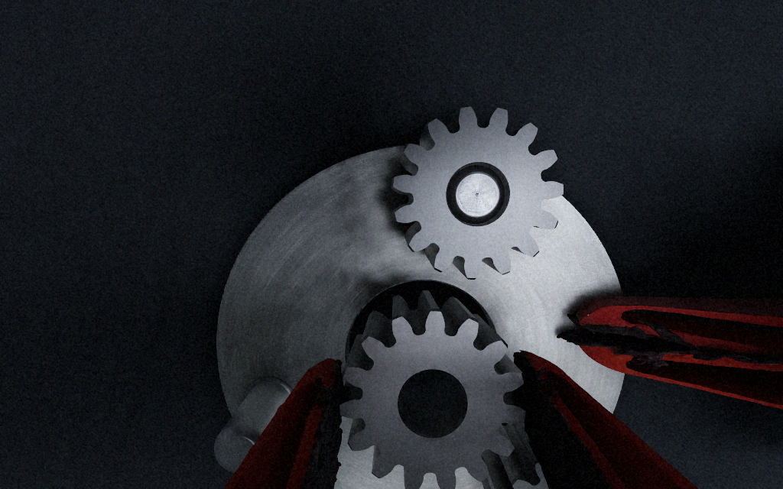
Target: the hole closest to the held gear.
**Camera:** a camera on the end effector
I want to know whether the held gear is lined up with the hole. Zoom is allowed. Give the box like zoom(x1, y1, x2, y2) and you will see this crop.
zoom(250, 159, 580, 489)
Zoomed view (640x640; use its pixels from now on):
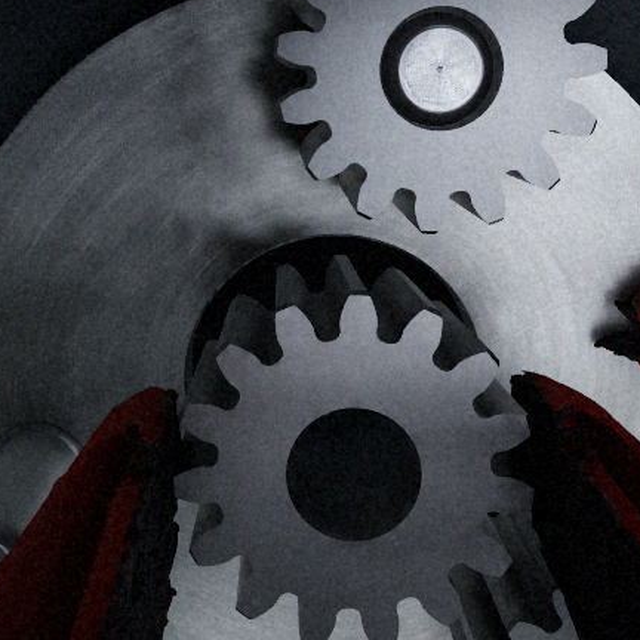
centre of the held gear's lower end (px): x=335, y=393
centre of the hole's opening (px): x=333, y=380
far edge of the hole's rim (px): x=360, y=515
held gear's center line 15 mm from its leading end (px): x=345, y=435
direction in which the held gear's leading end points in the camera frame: [0.01, -0.03, 1.00]
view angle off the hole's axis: 24.8 deg
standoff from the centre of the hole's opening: 13 mm
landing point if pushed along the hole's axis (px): x=328, y=358

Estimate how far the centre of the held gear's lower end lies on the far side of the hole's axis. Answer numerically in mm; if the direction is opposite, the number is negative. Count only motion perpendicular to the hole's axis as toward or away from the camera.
-4

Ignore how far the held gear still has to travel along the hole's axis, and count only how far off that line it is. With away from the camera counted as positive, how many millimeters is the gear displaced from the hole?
-4 mm

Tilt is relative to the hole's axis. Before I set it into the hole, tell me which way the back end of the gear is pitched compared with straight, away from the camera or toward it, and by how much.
Toward the camera by 5.1°

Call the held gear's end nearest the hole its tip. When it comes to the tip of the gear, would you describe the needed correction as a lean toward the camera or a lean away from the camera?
Toward
